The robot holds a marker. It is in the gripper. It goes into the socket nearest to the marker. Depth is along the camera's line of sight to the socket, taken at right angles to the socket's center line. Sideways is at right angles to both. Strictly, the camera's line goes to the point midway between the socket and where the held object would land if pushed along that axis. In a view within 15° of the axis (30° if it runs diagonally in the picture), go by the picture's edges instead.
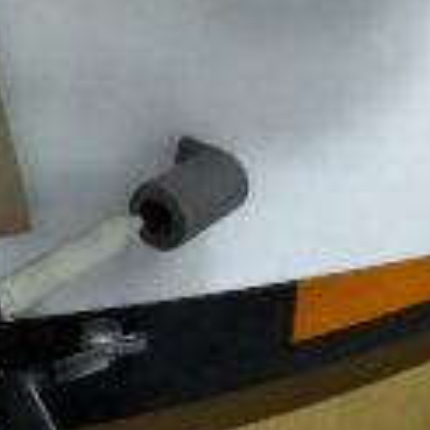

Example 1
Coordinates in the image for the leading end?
[140, 220]

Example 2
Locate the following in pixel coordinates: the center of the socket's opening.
[156, 218]

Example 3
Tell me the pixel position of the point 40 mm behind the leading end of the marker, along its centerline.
[38, 279]

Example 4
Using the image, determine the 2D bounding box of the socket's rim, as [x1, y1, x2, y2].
[140, 199, 172, 236]

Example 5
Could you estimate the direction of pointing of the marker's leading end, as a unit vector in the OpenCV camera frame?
[0.74, -0.36, 0.57]

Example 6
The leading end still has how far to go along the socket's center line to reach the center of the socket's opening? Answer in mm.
4.3 mm

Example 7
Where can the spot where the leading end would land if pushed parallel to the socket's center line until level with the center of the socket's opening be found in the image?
[149, 215]

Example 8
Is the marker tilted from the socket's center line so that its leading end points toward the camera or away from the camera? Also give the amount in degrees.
toward, 4°

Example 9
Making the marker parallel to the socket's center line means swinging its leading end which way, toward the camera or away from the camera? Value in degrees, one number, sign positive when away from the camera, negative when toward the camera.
4
